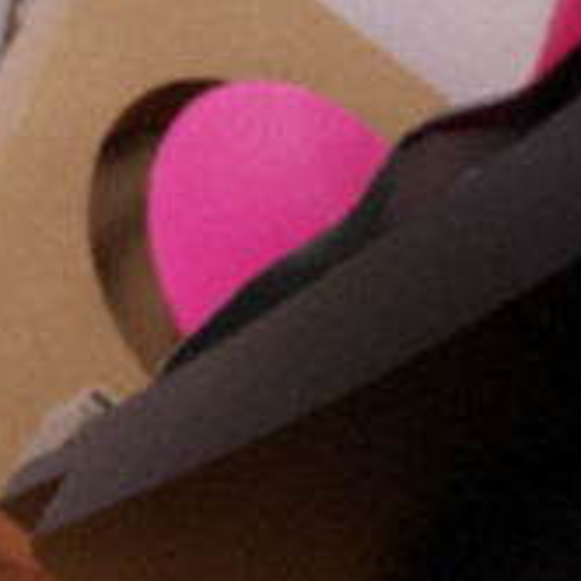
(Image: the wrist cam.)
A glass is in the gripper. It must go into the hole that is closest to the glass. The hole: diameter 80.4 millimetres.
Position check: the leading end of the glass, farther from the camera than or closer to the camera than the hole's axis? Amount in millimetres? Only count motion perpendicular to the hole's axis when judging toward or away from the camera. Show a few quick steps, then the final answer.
Leading end at x=321, y=259, hole at x=271, y=257
Gap along the axis ≈ 10.4 mm
Pushed straight in, it lands at x=286, y=278
Its miss has a component of 3.2 px farther from the camera
Scale that way ≈ 3.51 px/mm
Offset = 3.2 / 3.51 = 0.9 mm
Answer: Farther, 0.9 mm
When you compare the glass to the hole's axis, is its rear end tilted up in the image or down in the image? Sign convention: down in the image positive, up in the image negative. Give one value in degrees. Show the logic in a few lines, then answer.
Leading end at x=321, y=259
10 mm back along its center line: x=357, y=239
If it were straight, that would be at x=358, y=239
The difference has a component of 0.9 px up in the image
At about 5.5 px/mm, that's 0.9 / 5.5 = 0.2 mm
Its rear end leans asin(0.2 / 10) = 1° that way, so its leading end points down in the image
Answer: -1
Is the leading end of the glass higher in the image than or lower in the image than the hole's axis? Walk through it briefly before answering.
Leading end at x=321, y=259, hole at x=271, y=257
Gap along the axis ≈ 10.4 mm
Pushed straight in, it lands at x=286, y=278
Its miss has a component of 25.1 px down in the image
Scale that way ≈ 5.1 px/mm
Offset = 25.1 / 5.1 = 4.9 mm
Answer: Lower
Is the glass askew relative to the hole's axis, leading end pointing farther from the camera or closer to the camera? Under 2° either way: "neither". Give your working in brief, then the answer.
If it were straight, the glass would be seen about 49° from end-on
It's seen about 48° from end-on
Its rear end leans 49 - 48 = 1° closer to the camera, so its leading end points farther from the camera
Answer: neither
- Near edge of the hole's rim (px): x=119, y=333
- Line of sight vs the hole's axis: 46°
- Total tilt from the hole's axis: 2°
